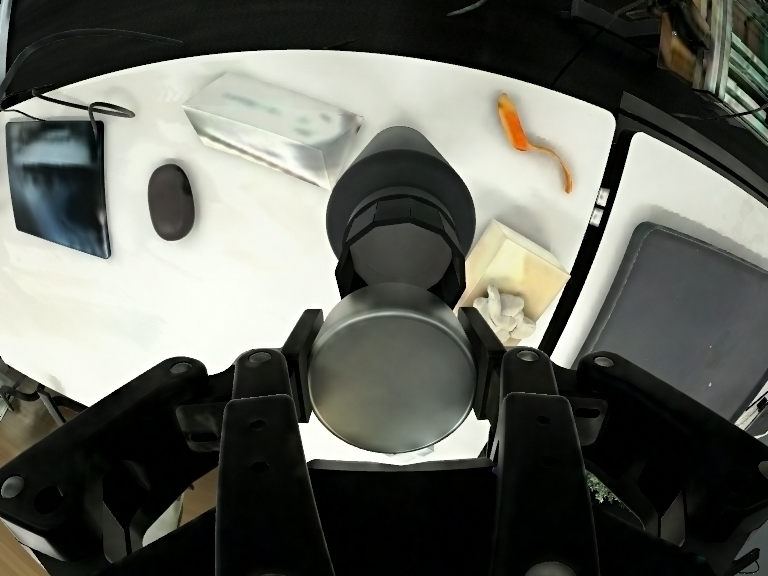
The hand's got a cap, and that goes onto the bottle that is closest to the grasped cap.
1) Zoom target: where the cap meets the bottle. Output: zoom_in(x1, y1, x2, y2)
zoom_in(230, 110, 580, 460)
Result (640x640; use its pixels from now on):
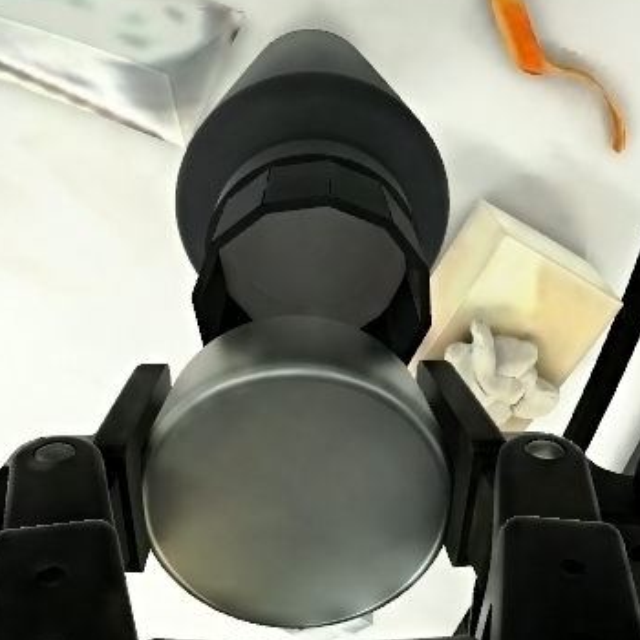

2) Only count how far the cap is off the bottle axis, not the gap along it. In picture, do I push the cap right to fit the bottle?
Yes

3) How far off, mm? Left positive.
2.8 mm

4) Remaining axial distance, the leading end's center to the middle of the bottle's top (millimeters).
11.2 mm

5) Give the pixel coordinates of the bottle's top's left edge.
[191, 310]

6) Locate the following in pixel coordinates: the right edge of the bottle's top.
[433, 313]

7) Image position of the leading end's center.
[295, 445]

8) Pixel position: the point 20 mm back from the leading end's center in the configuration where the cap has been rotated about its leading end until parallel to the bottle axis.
[292, 526]

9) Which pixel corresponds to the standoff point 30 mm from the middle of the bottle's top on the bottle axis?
[313, 415]

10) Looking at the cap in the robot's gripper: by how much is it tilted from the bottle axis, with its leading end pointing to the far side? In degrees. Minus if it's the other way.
14.2

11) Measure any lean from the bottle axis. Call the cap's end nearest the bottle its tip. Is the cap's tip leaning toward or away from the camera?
It's leaning away from the camera.

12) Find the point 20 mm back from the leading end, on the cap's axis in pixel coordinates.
[294, 503]

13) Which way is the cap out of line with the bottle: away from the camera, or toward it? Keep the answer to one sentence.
It is out of line away from the camera.

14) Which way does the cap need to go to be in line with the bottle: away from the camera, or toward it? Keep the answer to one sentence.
It needs to go toward the camera.

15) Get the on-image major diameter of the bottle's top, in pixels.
240 px

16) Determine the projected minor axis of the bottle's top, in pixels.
210 px

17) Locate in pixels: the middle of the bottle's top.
[312, 311]

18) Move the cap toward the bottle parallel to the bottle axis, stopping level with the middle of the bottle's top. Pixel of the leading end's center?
[296, 408]

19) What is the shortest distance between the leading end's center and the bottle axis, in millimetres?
22.2 mm
